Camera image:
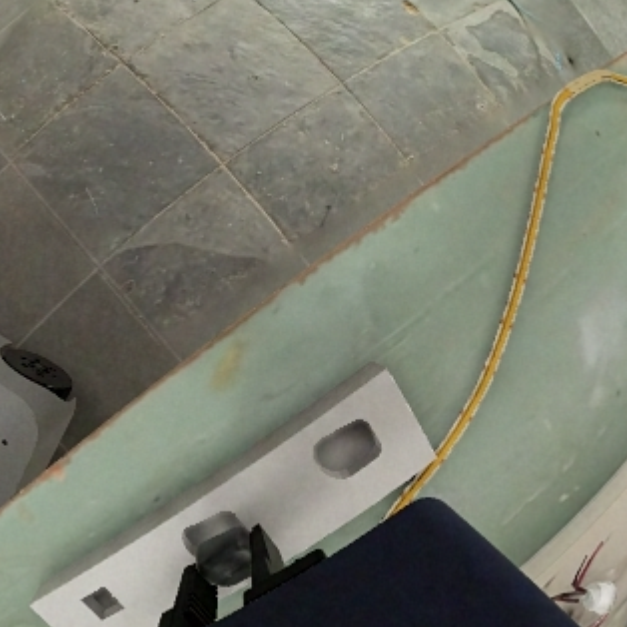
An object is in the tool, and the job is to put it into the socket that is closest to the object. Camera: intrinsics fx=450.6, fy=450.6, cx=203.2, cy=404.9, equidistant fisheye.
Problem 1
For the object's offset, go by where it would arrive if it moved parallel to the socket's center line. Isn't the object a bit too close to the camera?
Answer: No

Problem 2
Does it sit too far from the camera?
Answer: Yes.

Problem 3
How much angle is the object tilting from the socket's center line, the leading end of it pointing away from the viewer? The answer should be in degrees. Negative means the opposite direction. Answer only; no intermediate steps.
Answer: -6.5

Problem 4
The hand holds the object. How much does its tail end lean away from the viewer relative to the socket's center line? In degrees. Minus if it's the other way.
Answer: +6.5

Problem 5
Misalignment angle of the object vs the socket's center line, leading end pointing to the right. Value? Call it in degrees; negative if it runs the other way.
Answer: -5.1

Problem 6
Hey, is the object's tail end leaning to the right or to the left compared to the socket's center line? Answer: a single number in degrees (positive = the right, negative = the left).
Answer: +5.1

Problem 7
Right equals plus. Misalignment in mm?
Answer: 5.1 mm

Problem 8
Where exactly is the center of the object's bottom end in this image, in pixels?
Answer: [226, 547]

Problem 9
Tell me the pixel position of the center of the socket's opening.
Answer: [215, 538]

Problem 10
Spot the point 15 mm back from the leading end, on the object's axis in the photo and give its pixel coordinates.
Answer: [230, 569]

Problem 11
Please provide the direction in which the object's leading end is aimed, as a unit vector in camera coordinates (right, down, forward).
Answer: [-0.07, -0.34, 0.94]

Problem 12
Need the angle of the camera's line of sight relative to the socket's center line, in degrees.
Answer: 30.5°

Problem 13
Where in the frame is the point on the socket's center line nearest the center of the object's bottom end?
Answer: [215, 543]

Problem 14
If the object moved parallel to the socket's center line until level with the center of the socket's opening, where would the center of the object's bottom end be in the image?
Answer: [226, 542]
